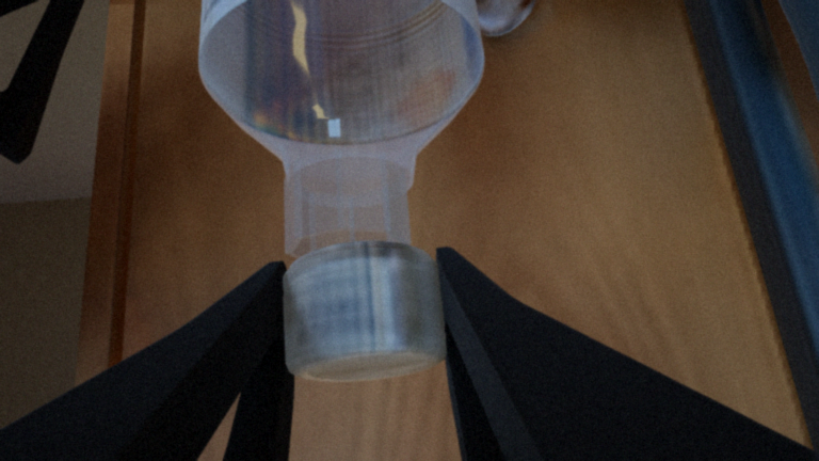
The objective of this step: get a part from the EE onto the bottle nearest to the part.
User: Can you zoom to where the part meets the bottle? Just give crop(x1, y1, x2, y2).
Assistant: crop(230, 150, 470, 390)
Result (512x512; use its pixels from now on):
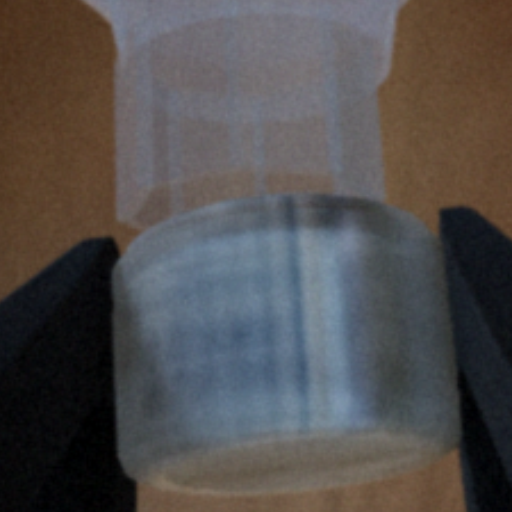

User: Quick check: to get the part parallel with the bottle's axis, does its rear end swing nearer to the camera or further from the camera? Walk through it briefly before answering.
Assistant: Leading end at [279, 247]
10 mm back along its center line: [287, 357]
If it were straight, that would be at [285, 359]
The difference has a component of 1.6 px nearer to the camera
At about 2.27 px/mm, that's 1.6 / 2.27 = 0.7 mm
Its rear end leans asin(0.7 / 10) = 4° that way, so its leading end points further from the camera
Final answer: further

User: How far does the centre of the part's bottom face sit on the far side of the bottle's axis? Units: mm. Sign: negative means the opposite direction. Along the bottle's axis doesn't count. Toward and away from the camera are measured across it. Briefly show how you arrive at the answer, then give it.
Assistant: Leading end at [279, 247], bottle at [251, 210]
Gap along the axis ≈ 3.6 mm
Pushed straight on, it lands at [277, 209]
Its miss has a component of 0.3 px further from the camera
Scale that way ≈ 3.4 px/mm
Offset = 0.3 / 3.4 = 0.1 mm
Final answer: 0.1

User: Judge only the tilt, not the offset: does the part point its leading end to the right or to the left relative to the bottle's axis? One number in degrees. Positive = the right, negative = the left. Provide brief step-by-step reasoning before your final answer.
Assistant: Leading end at [279, 247]
10 mm back along its center line: [287, 357]
If it were straight, that would be at [285, 359]
The difference has a component of 1.3 px to the right
At about 11.64 px/mm, that's 1.3 / 11.64 = 0.1 mm
Its rear end leans asin(0.1 / 10) = 1° that way, so its leading end points to the left
Final answer: -1

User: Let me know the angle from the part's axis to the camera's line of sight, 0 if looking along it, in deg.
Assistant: 70
